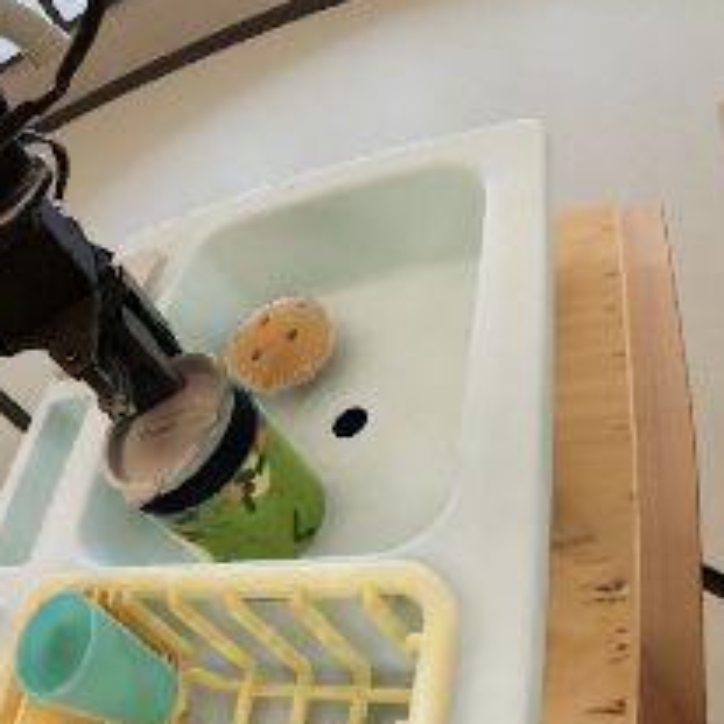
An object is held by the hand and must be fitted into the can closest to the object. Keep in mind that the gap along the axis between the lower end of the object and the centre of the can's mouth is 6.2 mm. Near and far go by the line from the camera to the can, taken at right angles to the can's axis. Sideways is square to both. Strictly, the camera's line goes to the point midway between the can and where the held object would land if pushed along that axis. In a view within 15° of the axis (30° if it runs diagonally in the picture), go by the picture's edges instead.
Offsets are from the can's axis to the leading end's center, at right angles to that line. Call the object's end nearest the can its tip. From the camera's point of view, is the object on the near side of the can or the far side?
The far side.

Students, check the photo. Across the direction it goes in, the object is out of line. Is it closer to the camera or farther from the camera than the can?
Farther

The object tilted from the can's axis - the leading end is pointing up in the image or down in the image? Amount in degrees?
up, 3.4°

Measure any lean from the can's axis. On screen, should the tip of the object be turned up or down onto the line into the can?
down

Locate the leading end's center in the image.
(174, 432)

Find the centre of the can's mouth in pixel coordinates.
(191, 447)

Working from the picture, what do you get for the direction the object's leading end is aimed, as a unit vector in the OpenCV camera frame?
[0.43, 0.51, 0.74]

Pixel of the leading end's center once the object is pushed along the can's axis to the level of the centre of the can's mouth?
(183, 440)

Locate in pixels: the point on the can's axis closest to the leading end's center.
(182, 438)
